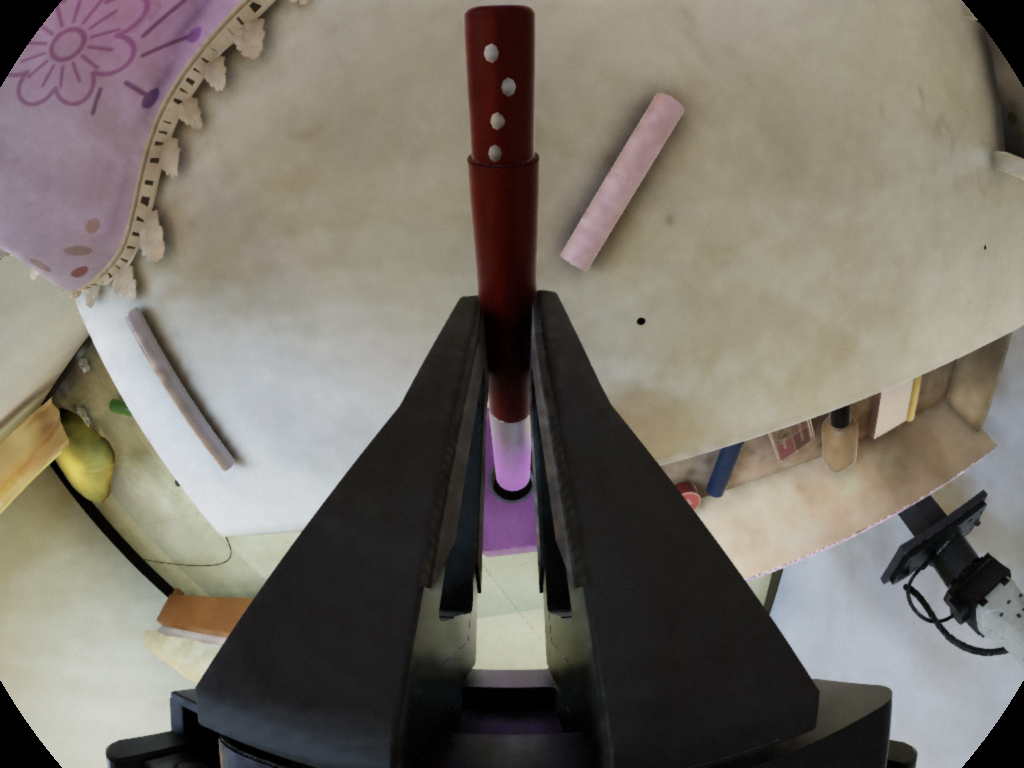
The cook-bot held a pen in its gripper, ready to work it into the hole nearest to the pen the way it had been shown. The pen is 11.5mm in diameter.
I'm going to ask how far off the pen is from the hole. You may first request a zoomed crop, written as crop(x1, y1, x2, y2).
crop(450, 400, 580, 530)
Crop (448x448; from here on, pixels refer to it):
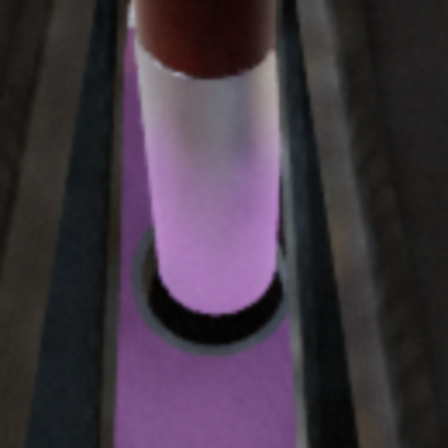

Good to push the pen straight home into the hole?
Not yet. Tilt the pen's rear end 12° down in the image, pivoting on its leading end. Then push it straight in.
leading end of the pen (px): (217, 264)
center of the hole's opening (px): (214, 275)
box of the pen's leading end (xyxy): [158, 214, 275, 317]
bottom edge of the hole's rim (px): (214, 346)
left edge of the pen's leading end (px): (158, 264)
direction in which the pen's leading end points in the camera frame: [0.02, 0.64, 0.77]
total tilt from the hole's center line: 12°
